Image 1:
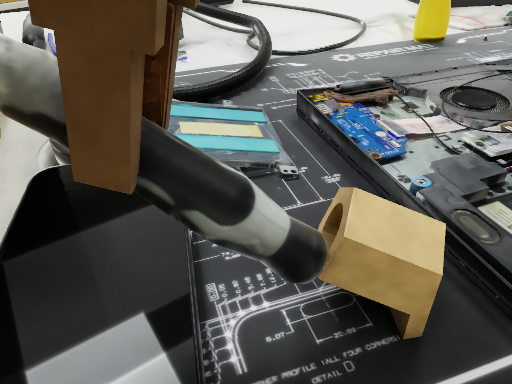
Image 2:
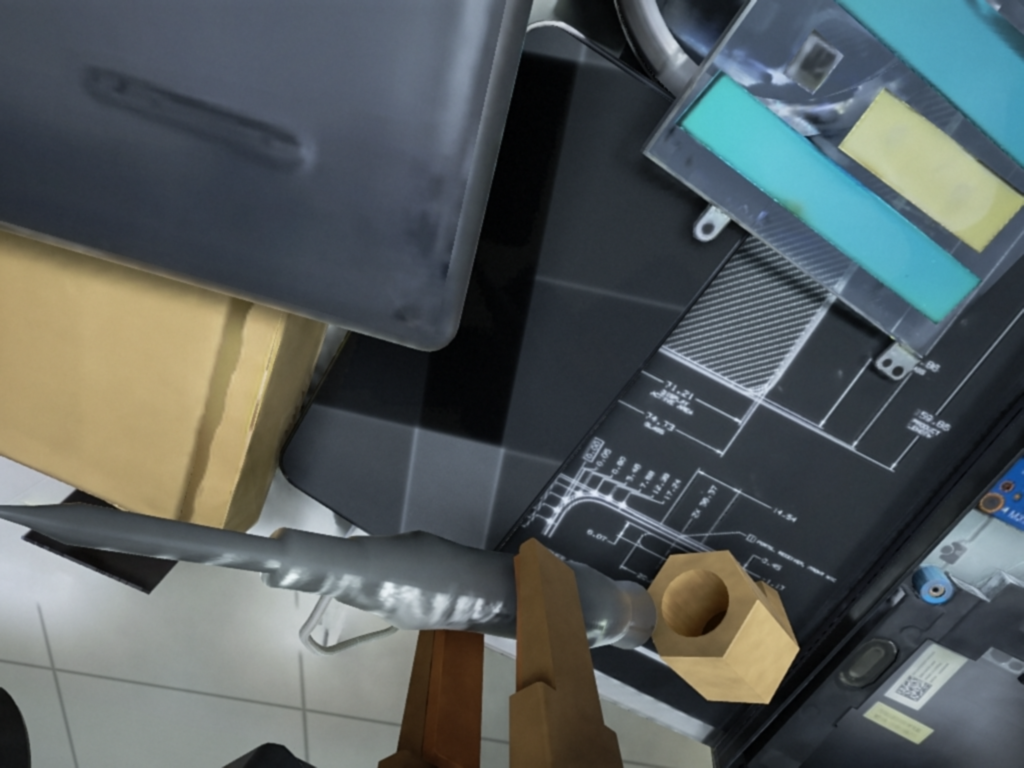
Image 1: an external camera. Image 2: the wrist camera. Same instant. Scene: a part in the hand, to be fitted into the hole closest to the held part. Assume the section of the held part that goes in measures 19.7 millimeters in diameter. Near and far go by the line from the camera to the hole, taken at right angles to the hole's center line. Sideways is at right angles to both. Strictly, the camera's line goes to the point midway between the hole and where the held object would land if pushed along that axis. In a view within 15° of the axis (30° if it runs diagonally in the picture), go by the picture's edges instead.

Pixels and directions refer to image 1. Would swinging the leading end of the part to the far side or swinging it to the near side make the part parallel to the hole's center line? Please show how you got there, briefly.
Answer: If it were straight, the part would be seen about 77° from end-on
It's seen about 59° from end-on
Its rear end leans 77 - 59 = 18° to the near side, so its leading end points to the far side
=> Near side
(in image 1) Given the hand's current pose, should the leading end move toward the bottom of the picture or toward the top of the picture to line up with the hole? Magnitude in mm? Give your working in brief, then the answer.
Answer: Leading end at [311, 261], hole at [329, 230]
Gap along the axis ≈ 5.1 mm
Pushed straight in, it lands at [326, 267]
Its miss has a component of 36.0 px toward the bottom of the picture
Scale that way ≈ 3.03 px/mm
Offset = 36.0 / 3.03 = 11.9 mm
=> Up, 11.9 mm
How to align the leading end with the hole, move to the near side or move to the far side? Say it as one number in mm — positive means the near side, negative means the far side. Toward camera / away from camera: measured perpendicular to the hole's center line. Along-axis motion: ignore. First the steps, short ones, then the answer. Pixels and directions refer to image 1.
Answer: Image 1: leading end at [311, 261], hole at [329, 230]
Image 2: leading end at [633, 615], hole at [694, 602]
Let g be the gap along the axis, d the offset away from image 1's camera, and s the offset downward in image 1
s ≈ 11.9 mm
In image 1 it looks 1.7 mm out along the axis: 0.97 g + 0.25 d - 0.01 s = 1.7
In image 2 it looks -15.6 mm across the axis (right is positive): 0.95 d - 0.31 s = -15.6
Solving: g = 5.1 mm, d = -12.5 mm
=> -12.5
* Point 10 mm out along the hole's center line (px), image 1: [303, 219]
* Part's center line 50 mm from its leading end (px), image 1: [175, 176]
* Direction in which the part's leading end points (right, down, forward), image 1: [0.79, 0.52, 0.33]
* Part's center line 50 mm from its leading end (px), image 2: [534, 600]
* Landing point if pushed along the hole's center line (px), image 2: [641, 622]
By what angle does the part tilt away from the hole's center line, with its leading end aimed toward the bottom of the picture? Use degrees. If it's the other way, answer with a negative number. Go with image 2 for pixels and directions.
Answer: -14
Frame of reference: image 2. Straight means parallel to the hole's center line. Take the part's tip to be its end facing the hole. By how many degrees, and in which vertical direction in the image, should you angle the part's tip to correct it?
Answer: 14° down
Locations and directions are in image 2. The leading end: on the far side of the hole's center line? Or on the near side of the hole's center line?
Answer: Far side
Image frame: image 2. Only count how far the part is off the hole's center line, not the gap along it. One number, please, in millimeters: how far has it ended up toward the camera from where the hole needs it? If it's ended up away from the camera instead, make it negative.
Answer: -8.3 mm
